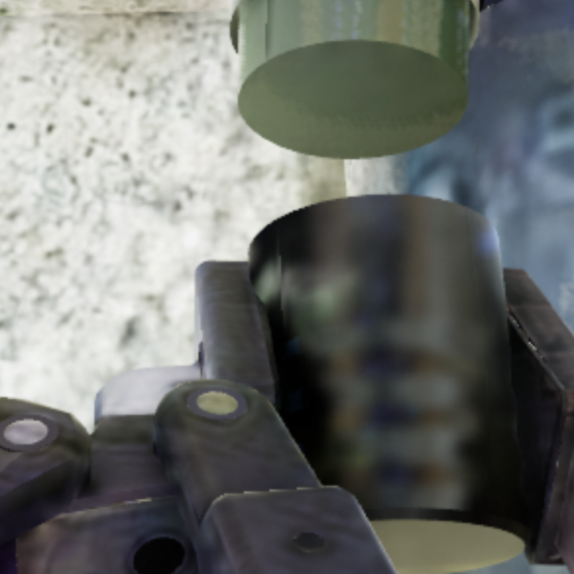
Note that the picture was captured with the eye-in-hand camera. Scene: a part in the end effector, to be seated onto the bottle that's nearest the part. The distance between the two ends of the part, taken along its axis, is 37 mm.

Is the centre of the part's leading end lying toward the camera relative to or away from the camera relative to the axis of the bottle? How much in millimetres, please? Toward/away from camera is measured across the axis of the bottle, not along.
away, 12.9 mm
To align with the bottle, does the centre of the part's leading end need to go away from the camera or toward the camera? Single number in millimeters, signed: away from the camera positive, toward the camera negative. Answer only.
-12.9
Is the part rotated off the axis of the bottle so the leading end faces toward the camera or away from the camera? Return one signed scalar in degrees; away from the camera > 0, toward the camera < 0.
1
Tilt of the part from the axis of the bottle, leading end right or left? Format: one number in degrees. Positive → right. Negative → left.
-4
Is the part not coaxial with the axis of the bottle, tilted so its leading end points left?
yes
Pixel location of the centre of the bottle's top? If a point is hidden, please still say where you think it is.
[351, 104]
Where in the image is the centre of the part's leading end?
[371, 251]
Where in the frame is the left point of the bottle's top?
[236, 106]
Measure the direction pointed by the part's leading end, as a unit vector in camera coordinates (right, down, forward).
[0.02, -0.90, 0.43]
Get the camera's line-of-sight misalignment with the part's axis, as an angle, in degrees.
65 degrees
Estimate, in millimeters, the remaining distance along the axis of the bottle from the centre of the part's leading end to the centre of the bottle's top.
13.7 mm
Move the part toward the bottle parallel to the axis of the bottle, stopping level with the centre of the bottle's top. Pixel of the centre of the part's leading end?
[371, 156]
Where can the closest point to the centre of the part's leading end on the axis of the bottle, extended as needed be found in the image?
[350, 205]
